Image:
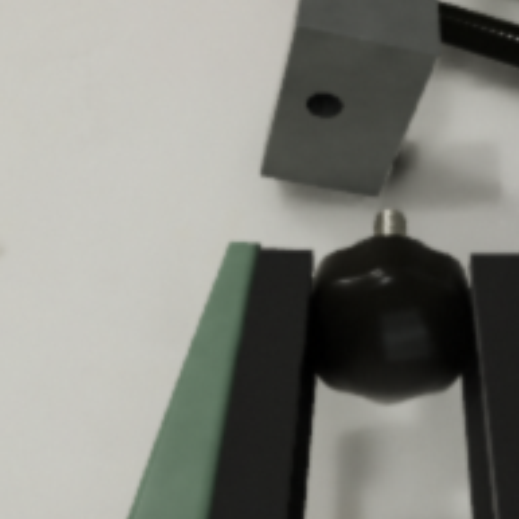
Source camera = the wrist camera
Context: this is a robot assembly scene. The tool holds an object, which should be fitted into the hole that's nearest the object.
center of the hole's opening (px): (324, 105)
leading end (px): (390, 222)
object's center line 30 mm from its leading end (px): (389, 333)

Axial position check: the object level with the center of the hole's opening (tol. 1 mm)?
no
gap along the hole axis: 31 mm
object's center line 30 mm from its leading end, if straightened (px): (388, 376)
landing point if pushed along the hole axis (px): (392, 97)

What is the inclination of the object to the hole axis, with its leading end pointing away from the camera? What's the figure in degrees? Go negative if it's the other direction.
22

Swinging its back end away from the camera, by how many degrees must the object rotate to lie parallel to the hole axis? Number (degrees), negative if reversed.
22

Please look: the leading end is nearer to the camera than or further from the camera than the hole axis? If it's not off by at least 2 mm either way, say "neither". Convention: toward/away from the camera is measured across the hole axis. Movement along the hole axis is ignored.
nearer

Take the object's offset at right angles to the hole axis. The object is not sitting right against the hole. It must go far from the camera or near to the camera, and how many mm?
Far from the camera, by 3 mm.
